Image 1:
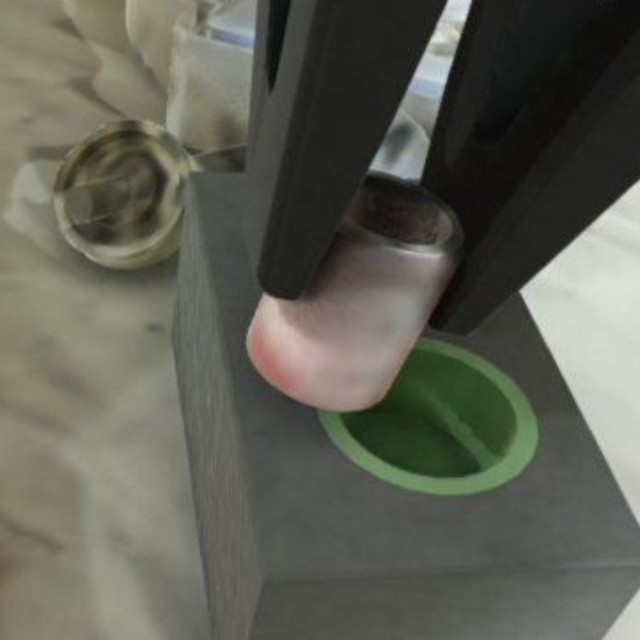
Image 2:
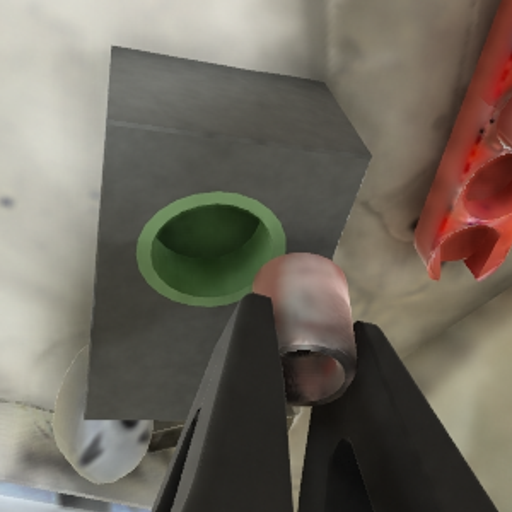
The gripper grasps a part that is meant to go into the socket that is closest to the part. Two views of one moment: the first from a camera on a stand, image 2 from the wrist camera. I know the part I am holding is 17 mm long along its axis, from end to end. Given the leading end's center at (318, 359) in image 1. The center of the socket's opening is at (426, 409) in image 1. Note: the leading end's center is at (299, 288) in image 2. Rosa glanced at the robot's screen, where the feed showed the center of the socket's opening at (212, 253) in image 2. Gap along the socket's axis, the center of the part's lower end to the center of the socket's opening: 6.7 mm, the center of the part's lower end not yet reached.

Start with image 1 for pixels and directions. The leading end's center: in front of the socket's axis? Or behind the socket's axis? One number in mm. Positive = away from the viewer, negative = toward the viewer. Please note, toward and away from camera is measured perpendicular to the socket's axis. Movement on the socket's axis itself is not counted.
-5.2

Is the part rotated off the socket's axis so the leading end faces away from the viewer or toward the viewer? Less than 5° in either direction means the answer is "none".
toward

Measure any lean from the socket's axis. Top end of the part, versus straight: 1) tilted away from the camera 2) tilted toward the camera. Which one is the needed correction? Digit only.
2

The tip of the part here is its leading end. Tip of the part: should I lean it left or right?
Right.

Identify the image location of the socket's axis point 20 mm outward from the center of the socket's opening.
(488, 247)

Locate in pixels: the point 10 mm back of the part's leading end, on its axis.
(358, 273)

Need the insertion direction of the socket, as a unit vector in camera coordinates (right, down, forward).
[-0.13, 0.69, 0.71]

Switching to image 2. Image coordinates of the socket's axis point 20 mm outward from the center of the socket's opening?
(230, 352)

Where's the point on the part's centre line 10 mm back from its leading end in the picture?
(302, 338)

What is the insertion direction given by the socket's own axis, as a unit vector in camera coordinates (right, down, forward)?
[-0.17, -0.64, 0.75]

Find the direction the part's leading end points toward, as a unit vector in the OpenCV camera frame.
[0.01, -0.65, 0.76]

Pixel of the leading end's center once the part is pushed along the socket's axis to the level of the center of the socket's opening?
(289, 260)

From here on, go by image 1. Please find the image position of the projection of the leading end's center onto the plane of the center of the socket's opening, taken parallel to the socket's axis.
(305, 409)

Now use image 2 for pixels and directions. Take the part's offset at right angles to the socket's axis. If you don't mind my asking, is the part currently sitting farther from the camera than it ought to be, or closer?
farther

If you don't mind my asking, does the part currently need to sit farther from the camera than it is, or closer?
closer
